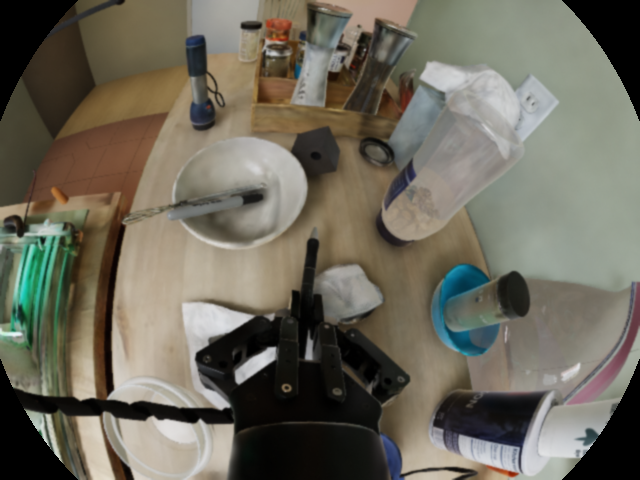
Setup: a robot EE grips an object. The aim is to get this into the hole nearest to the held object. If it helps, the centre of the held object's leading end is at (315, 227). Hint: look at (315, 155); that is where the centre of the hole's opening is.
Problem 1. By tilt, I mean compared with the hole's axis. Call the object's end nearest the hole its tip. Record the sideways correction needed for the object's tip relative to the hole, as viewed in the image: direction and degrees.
Right, 3.9°

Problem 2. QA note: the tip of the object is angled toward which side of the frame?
Left
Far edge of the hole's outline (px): (315, 159)
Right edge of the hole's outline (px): (321, 157)
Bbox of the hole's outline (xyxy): [310, 151, 321, 160]
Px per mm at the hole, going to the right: 0.8
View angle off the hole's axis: 42.4°
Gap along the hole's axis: 96.5 mm
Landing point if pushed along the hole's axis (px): (329, 162)
